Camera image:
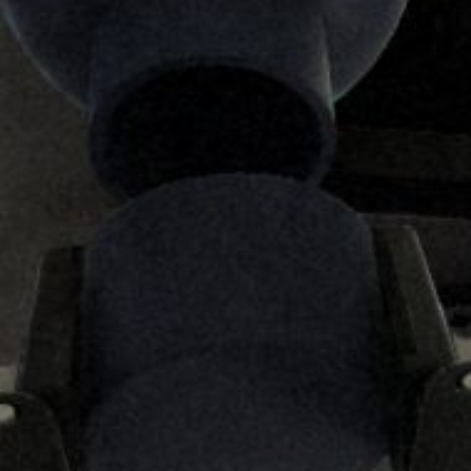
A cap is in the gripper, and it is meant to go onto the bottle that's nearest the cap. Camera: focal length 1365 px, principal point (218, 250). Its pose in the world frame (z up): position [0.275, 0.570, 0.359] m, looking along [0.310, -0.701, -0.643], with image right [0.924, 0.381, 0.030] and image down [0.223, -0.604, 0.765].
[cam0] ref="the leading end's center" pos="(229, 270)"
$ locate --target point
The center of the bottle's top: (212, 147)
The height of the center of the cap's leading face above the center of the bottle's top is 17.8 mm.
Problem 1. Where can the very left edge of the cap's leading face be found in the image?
(80, 278)

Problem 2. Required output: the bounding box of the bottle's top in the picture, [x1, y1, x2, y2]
[87, 53, 335, 229]

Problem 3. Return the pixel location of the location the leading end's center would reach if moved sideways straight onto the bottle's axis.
(216, 240)

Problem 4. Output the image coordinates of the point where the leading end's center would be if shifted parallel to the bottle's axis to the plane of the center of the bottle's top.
(224, 178)

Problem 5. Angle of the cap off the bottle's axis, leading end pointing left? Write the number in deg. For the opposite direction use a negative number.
1

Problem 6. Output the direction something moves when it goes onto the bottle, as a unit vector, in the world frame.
[0.00, 0.00, -1.00]

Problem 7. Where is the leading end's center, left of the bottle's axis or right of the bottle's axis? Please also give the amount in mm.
right, 1.6 mm

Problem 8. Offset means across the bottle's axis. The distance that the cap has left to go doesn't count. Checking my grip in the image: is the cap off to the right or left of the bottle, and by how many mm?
Right, 1.6 mm

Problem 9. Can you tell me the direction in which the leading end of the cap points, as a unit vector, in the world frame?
[-0.02, 0.00, -1.00]

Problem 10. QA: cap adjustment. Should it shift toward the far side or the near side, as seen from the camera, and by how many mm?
Near side, 6.7 mm

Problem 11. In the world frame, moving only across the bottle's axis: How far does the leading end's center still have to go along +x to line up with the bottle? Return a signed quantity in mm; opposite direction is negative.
-4.2

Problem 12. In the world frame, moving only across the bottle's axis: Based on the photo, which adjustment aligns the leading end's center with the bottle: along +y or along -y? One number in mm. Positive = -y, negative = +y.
-5.4
